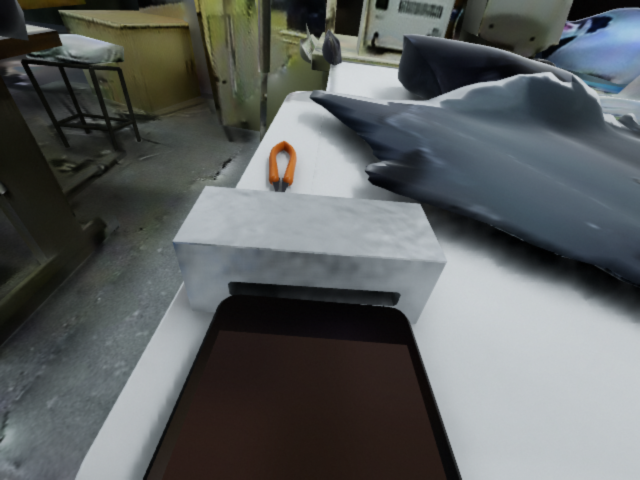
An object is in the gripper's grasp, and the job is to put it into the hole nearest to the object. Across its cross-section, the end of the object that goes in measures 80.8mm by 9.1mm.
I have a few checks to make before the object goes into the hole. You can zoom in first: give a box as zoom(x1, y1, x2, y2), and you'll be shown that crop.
zoom(120, 160, 440, 480)
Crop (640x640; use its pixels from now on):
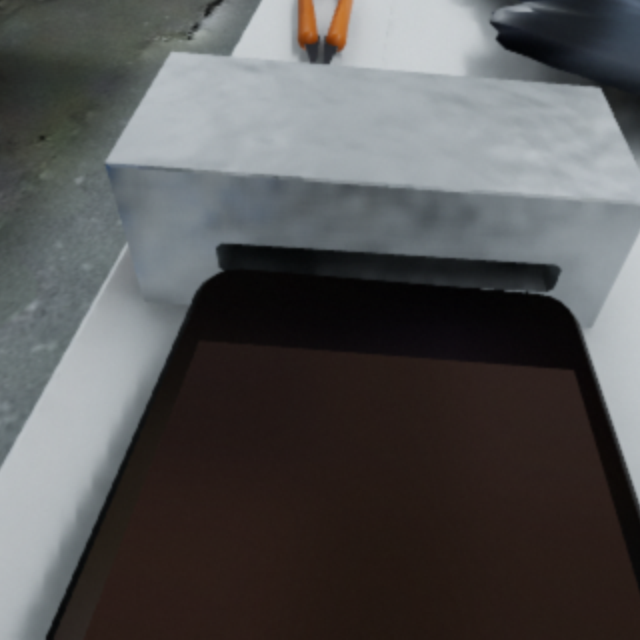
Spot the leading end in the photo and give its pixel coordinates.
(389,291)
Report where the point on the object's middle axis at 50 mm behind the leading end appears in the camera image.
(381,522)
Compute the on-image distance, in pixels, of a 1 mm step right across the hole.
4.2
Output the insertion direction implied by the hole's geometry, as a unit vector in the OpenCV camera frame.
[0.00, -0.64, 0.77]
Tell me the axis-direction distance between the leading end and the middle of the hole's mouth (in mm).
9.8 mm
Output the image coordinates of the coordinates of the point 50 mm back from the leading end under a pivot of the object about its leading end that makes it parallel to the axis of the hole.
(385,545)
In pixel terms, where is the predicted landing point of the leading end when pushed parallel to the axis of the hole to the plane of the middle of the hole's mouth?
(390,258)
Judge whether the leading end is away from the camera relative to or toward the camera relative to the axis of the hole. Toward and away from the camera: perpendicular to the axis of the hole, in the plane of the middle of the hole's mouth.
toward
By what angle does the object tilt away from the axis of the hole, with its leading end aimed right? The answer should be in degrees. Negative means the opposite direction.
+1
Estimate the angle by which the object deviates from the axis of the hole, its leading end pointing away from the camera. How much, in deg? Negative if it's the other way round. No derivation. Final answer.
+9
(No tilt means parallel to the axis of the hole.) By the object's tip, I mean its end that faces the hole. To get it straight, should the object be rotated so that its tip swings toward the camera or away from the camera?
Toward the camera
